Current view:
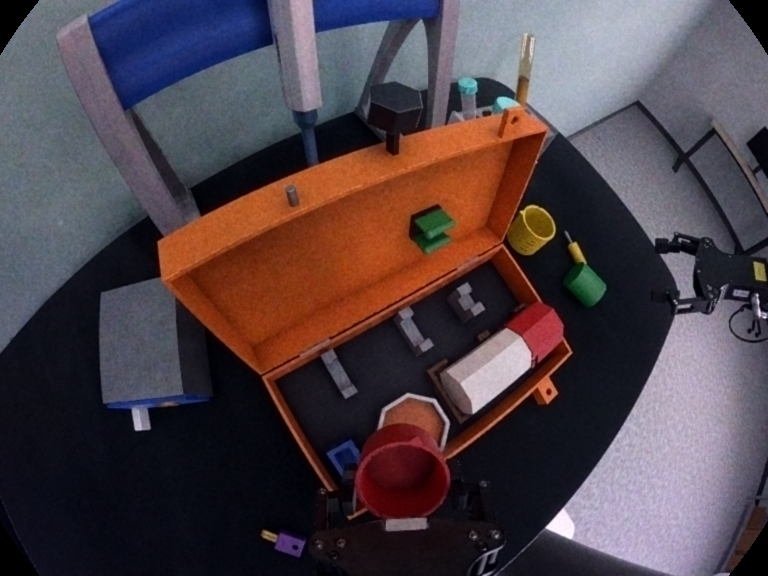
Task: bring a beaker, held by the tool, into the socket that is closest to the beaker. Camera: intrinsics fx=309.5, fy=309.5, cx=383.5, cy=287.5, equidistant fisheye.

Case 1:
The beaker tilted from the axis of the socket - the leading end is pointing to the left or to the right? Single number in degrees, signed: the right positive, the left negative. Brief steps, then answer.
Leading end at (400, 459)
30 mm back along its center line: (402, 476)
If it were straight, that would be at (409, 468)
The difference has a component of 7.4 px to the left
At about 1.59 px/mm, that's 7.4 / 1.59 = 4.7 mm
Its rear end leans asin(4.7 / 30) = 9° that way, so its leading end points to the right
=> 9

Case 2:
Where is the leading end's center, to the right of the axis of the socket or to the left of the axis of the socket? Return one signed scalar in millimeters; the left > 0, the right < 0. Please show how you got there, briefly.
Leading end at (400, 459), socket at (413, 430)
Gap along the axis ≈ 61.7 mm
Pushed straight in, it lands at (387, 446)
Its miss has a component of 26.5 px to the left
Scale that way ≈ 1.08 px/mm
Offset = 26.5 / 1.08 = 24.5 mm
=> 24.5

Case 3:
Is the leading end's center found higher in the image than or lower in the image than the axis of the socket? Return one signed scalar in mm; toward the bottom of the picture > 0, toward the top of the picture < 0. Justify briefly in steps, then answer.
Leading end at (400, 459), socket at (413, 430)
Gap along the axis ≈ 61.7 mm
Pushed straight in, it lands at (387, 446)
Its miss has a component of 15.0 px toward the bottom of the picture
Scale that way ≈ 1.05 px/mm
Offset = 15.0 / 1.05 = 14.3 mm
=> 14.3

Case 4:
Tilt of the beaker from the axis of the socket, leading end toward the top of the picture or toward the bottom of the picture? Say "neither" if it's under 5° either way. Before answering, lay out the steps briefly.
Leading end at (400, 459)
30 mm back along its center line: (402, 476)
If it were straight, that would be at (409, 468)
The difference has a component of 7.9 px toward the bottom of the picture
At about 1.48 px/mm, that's 7.9 / 1.48 = 5.3 mm
Its rear end leans asin(5.3 / 30) = 10° that way, so its leading end points toward the top of the picture
=> up

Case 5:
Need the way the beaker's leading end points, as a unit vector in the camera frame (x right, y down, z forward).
[0.02, 0.17, 0.98]
